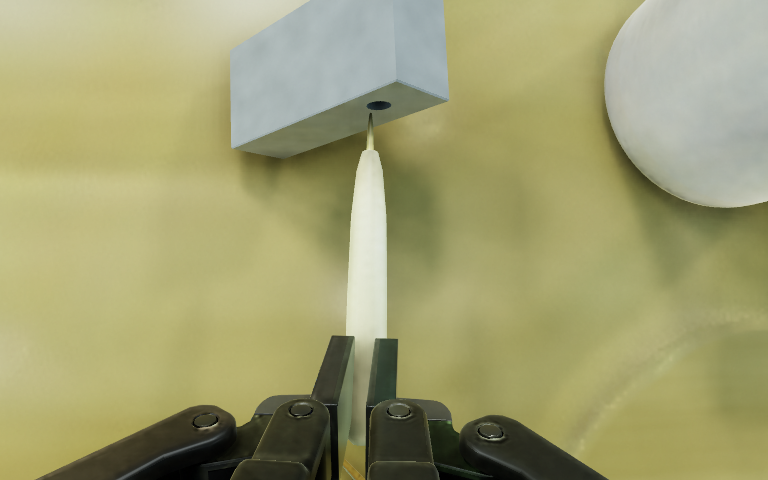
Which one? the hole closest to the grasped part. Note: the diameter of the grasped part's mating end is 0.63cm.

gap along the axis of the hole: 1.3 mm
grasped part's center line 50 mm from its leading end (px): (367, 258)
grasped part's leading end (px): (370, 113)
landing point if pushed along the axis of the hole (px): (370, 109)
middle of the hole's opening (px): (378, 105)
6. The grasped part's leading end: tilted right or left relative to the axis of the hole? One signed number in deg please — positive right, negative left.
3
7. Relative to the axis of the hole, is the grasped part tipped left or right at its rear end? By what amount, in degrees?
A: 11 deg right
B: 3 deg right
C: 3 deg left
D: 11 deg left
C
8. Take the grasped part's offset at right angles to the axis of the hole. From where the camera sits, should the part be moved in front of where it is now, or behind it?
in front
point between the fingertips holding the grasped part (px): (365, 369)
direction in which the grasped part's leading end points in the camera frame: [0.01, -0.96, 0.30]
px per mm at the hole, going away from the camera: 1.1
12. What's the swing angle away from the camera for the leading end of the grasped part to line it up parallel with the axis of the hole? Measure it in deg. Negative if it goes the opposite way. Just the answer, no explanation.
-10
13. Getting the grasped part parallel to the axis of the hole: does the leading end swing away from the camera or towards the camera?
towards
